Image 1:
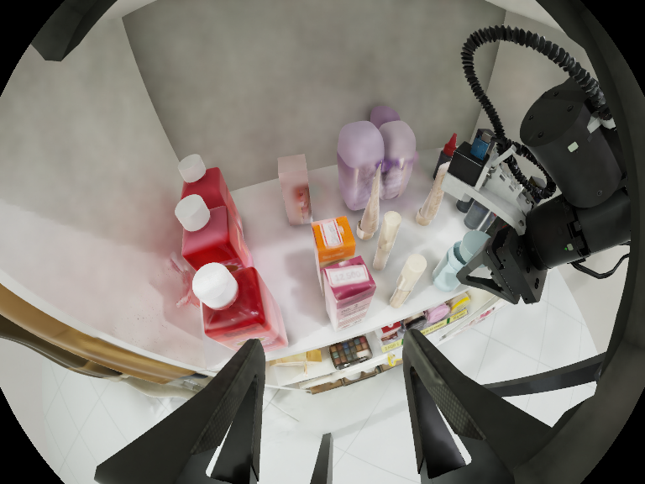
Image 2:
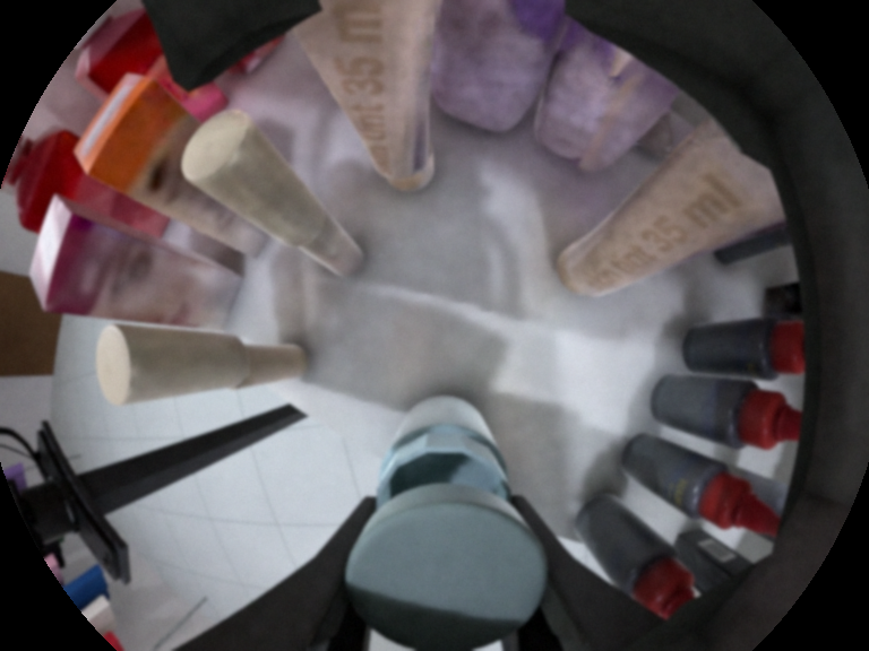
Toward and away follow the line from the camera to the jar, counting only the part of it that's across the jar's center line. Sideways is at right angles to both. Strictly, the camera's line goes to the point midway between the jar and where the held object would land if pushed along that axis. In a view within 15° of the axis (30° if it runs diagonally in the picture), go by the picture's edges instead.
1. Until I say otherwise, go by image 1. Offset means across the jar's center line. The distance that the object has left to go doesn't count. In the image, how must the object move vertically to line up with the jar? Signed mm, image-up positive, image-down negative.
+9.7 mm

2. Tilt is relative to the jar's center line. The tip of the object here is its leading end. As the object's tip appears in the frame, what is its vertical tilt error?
Tip tilted down

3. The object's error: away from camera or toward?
Away from the camera.

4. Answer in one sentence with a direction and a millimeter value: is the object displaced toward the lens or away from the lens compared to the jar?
It is displaced 1.9 mm away from the lens.
